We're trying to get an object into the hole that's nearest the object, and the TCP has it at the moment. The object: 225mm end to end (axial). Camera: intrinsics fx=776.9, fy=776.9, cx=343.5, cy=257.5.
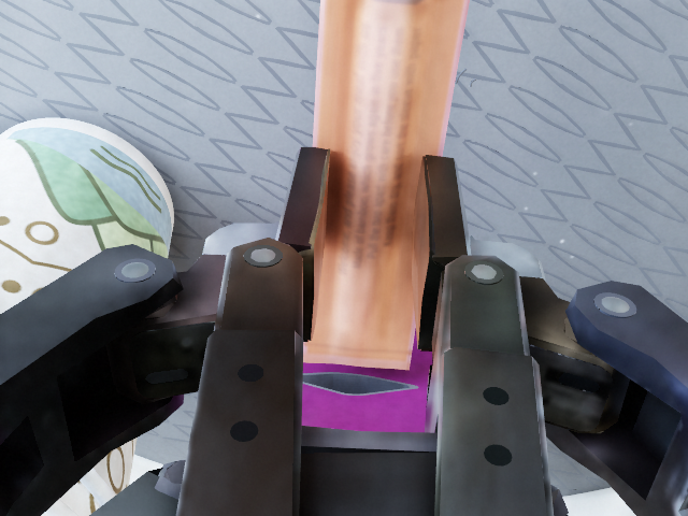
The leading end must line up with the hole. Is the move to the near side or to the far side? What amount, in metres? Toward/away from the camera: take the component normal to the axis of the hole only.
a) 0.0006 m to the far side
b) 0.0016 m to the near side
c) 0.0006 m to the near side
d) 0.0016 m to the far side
d

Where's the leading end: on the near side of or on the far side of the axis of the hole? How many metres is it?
0.0016 m to the near side

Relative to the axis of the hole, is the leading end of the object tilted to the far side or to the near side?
Near side
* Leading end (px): [355, 365]
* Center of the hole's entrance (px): [354, 384]
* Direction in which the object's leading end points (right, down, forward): [-0.06, 0.80, 0.60]
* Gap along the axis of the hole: 0.0084 m
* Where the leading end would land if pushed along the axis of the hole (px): [353, 389]
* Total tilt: 2 degrees
